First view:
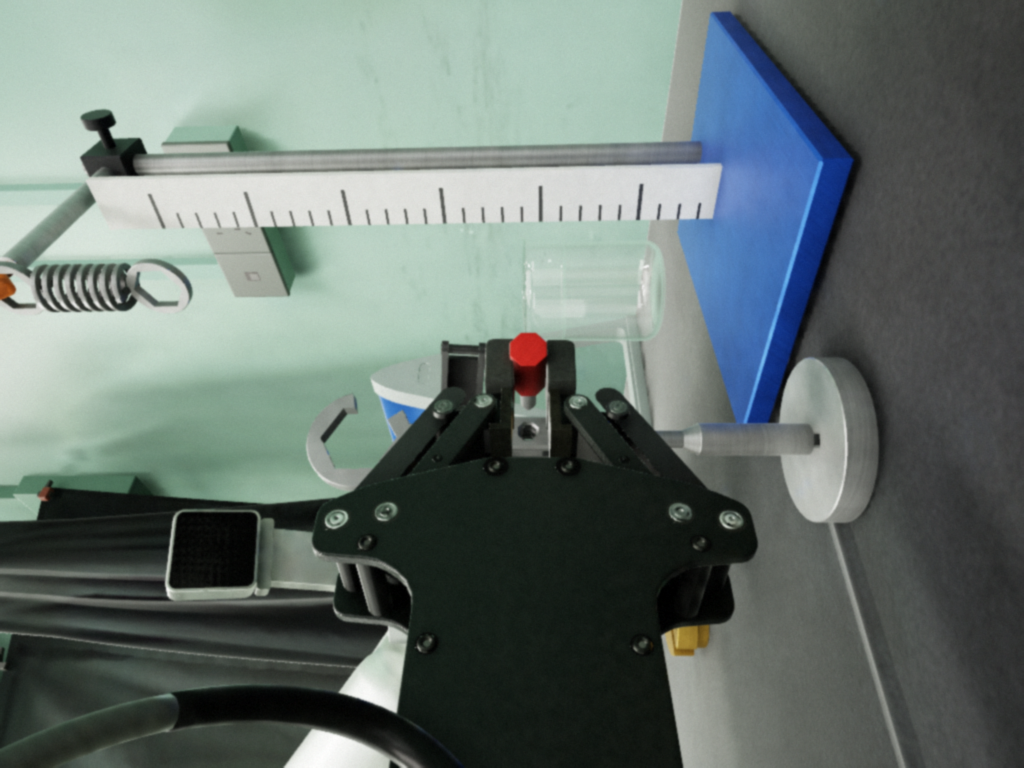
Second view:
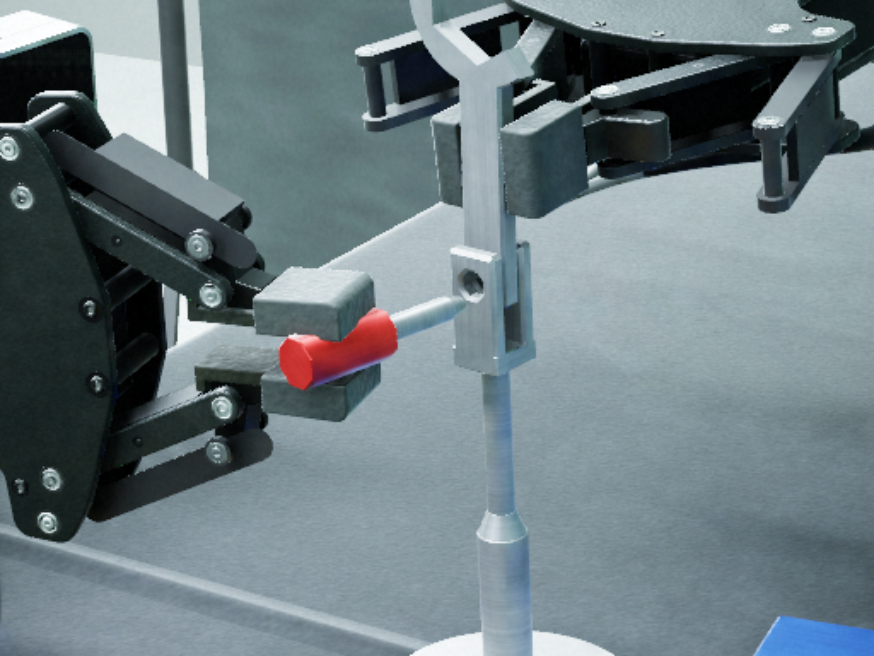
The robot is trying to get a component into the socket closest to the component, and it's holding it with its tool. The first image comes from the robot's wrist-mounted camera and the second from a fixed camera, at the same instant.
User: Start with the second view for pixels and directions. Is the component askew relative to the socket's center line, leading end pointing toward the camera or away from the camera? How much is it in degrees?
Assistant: 5 deg toward
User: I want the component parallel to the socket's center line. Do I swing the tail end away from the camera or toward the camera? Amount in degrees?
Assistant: 5 deg toward
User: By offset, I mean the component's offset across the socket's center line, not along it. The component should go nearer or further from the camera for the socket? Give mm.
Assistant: Further, 4.3 mm.
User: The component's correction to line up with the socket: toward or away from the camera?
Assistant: Away
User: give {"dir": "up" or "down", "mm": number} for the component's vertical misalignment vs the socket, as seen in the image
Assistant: {"dir": "down", "mm": 2.5}
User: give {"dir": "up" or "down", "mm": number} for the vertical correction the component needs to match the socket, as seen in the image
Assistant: {"dir": "up", "mm": 2.5}
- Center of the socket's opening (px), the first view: (528, 431)
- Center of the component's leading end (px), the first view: (528, 406)
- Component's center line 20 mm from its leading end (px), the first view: (528, 383)
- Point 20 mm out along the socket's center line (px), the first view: (528, 404)
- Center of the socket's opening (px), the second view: (471, 285)
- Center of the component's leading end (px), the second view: (462, 302)
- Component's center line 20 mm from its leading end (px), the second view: (387, 330)
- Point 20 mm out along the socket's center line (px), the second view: (406, 314)
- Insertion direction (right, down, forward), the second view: [0.66, -0.30, 0.69]
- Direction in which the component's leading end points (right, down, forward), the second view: [0.73, -0.27, 0.62]
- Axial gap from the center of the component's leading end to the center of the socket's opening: 8.6 mm
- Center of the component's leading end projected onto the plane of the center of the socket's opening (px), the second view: (489, 290)
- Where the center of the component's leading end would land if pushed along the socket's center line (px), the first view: (528, 418)
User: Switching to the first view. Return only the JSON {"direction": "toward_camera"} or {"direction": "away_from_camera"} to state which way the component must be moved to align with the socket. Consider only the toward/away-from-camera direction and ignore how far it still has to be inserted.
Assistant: {"direction": "toward_camera"}
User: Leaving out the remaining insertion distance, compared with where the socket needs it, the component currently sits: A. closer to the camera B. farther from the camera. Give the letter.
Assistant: B
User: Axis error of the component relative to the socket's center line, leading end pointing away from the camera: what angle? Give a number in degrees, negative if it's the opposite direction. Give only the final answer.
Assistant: 6
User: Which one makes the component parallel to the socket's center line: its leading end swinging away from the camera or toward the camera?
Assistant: Toward
